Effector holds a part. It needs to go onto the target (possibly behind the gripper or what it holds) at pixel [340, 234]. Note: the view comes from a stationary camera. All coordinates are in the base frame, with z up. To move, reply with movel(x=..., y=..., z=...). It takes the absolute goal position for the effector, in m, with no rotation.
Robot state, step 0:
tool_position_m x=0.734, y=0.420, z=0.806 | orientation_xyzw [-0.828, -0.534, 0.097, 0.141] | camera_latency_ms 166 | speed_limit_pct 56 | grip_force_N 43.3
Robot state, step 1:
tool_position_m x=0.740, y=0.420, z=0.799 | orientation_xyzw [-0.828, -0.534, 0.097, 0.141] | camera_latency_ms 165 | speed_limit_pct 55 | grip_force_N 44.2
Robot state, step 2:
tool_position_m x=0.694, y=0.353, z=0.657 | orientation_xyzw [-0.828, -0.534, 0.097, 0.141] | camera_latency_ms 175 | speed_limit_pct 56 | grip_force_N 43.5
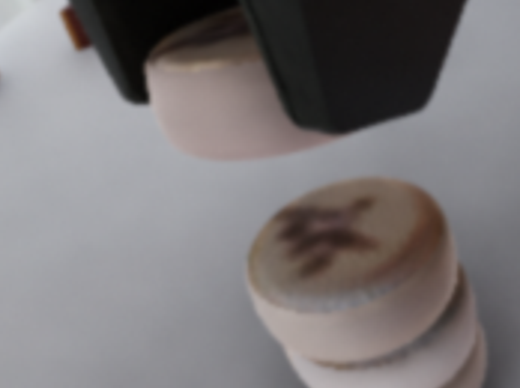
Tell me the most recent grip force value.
43.5 N
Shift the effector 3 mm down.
movel(x=0.694, y=0.353, z=0.654)
